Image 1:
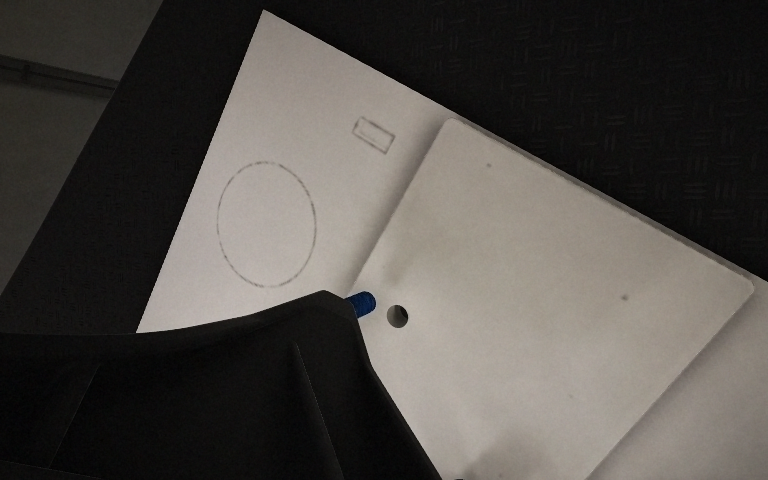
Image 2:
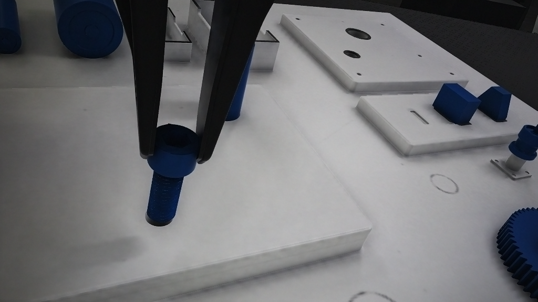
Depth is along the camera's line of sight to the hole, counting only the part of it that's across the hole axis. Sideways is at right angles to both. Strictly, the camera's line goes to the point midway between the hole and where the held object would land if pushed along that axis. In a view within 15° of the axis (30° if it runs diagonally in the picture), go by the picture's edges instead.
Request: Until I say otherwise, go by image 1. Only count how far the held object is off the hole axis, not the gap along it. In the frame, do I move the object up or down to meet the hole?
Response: down
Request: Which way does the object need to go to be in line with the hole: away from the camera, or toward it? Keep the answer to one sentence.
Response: It needs to go toward the camera.
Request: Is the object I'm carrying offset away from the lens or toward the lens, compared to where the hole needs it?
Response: It's offset away from the lens.
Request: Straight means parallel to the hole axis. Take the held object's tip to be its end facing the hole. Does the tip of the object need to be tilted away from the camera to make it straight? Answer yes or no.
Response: yes
